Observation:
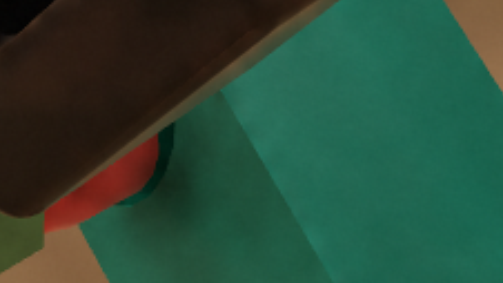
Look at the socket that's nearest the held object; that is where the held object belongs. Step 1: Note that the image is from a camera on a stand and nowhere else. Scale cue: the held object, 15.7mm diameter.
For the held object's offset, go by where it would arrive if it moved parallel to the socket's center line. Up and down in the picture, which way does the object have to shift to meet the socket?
Up
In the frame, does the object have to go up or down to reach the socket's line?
It has to go up in the frame.
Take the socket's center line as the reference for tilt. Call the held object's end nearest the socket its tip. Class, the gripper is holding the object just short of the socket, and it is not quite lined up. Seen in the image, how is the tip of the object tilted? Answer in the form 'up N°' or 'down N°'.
up 7°
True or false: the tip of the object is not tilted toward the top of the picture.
False
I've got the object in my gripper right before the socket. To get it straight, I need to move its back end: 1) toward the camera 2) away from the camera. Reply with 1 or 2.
2
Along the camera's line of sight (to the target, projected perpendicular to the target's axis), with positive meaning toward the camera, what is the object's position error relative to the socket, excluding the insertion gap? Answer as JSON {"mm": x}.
{"mm": 3.6}
